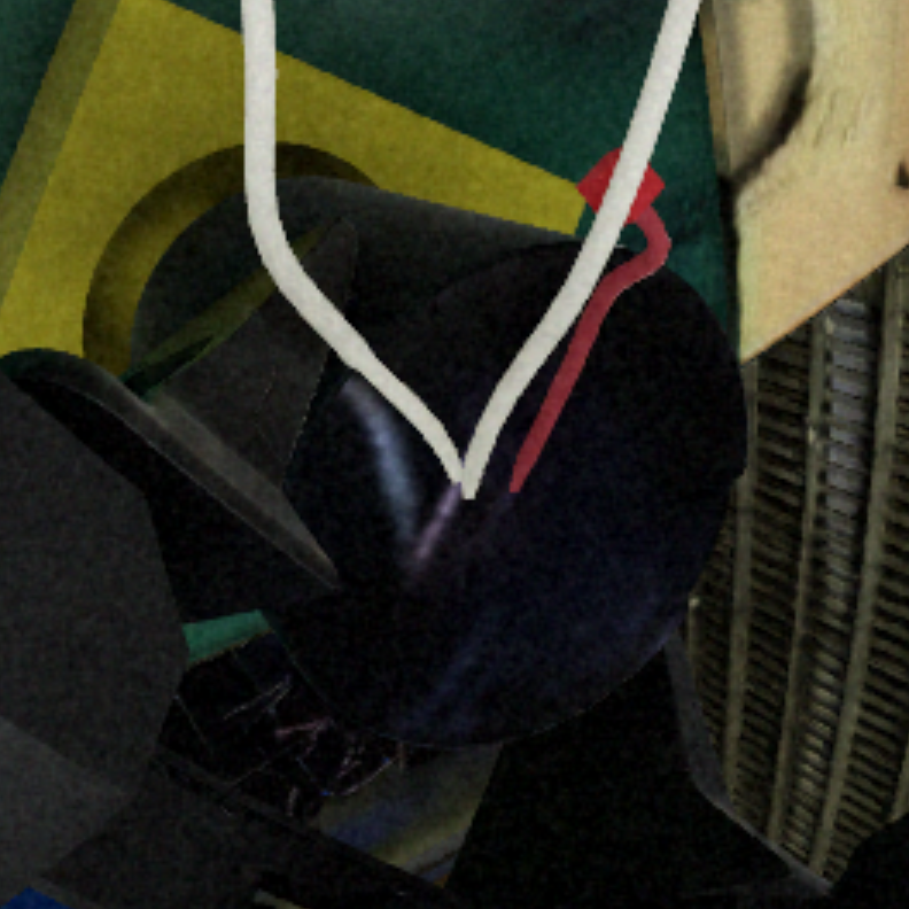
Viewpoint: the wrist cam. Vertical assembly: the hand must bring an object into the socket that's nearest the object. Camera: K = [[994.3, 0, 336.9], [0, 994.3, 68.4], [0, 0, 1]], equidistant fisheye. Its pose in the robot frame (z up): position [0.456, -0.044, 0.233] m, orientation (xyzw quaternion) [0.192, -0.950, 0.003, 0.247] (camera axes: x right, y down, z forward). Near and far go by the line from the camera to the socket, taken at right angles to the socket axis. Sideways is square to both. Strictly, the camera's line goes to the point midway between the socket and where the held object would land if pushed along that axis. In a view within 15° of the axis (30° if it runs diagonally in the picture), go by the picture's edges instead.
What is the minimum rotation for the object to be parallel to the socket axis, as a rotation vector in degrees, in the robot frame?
[-3, -9, 0]
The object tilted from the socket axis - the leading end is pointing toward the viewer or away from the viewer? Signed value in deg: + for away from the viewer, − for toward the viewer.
9.1
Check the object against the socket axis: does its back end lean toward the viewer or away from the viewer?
toward
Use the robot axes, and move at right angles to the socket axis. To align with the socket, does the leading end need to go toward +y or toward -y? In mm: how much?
-y, 1.5 mm
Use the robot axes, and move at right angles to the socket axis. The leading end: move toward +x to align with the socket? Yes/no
yes
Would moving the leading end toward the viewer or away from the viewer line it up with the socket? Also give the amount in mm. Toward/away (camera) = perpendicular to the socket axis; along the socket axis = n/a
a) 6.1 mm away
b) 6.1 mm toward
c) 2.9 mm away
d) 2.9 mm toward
b
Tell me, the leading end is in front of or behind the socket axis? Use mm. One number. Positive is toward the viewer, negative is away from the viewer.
-6.1
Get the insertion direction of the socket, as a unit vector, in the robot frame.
[0.00, 0.00, -1.00]
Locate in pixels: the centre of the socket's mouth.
(261, 322)
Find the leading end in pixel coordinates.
(298, 347)
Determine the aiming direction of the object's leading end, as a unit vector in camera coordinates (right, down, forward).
[-0.37, 0.02, 0.93]
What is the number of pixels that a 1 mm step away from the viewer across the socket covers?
3.8
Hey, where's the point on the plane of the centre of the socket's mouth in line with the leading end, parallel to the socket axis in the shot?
(281, 334)
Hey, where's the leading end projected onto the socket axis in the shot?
(278, 335)
